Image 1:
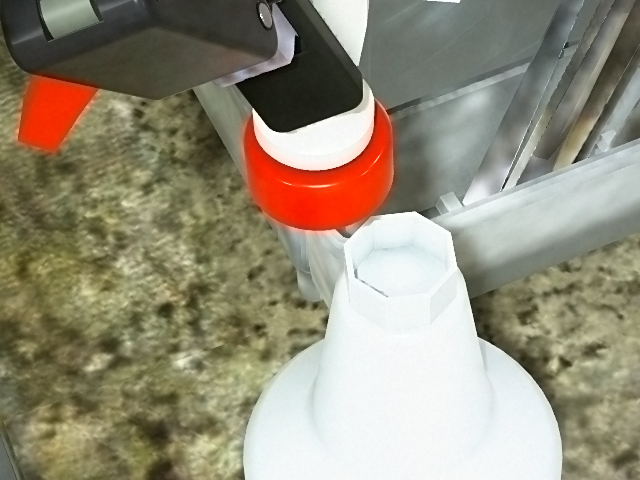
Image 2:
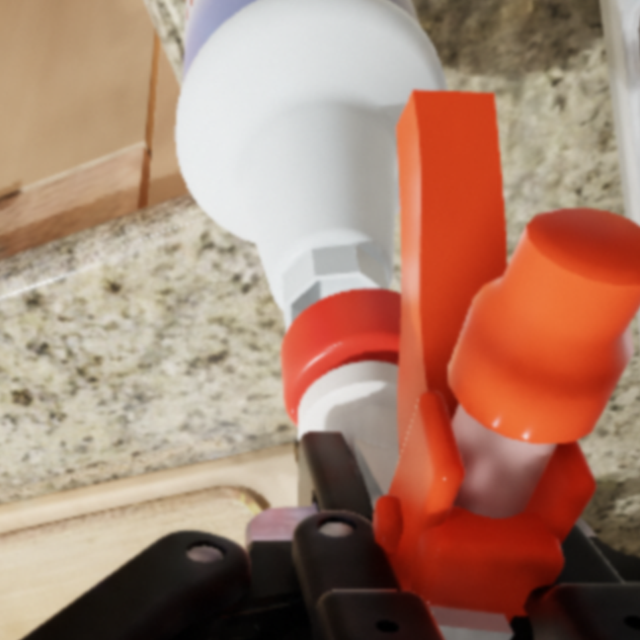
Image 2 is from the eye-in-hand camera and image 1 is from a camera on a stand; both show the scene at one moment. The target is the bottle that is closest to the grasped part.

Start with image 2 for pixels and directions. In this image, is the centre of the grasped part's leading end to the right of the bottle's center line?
Yes
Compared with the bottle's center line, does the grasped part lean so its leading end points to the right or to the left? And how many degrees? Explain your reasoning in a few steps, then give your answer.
Leading end at [358, 350]
50 mm back along its center line: [389, 539]
If it were straight, that would be at [389, 540]
The difference has a component of 0.4 px to the left
At about 5.82 px/mm, that's 0.4 / 5.82 = 0.1 mm
Its back end leans asin(0.1 / 50) = 0° that way
Final answer: 0°
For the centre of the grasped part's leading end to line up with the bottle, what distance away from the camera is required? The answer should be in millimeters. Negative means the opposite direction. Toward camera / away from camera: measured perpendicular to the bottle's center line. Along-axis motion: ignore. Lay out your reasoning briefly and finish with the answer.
Image 2: leading end at [358, 350], bottle at [336, 315]
Image 1: leading end at [320, 172], bottle at [400, 256]
Let g be the gap along the axis, d the offset away from image 2's camera, and s the offset to the right in image 2
s ≈ 3.6 mm
In image 2 it looks 8.1 mm out along the axis: 0.65 g + 0.76 d - 0.01 s = 8.1
In image 1 it looks -17.8 mm across the axis (right is positive): 0.97 d - 0.26 s = -17.8
Solving: g = 32.8 mm, d = -17.4 mm
Final answer: 17.4
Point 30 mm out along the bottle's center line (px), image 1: [399, 176]
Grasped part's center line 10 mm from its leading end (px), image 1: [318, 144]
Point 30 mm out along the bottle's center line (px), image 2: [349, 399]
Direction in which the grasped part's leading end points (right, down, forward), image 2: [0.03, -0.75, 0.66]
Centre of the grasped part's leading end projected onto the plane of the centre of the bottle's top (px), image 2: [342, 256]
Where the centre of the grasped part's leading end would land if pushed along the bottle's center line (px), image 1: [324, 260]
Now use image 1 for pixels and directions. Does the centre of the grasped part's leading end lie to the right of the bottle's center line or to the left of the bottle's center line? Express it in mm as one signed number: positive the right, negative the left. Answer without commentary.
-17.8
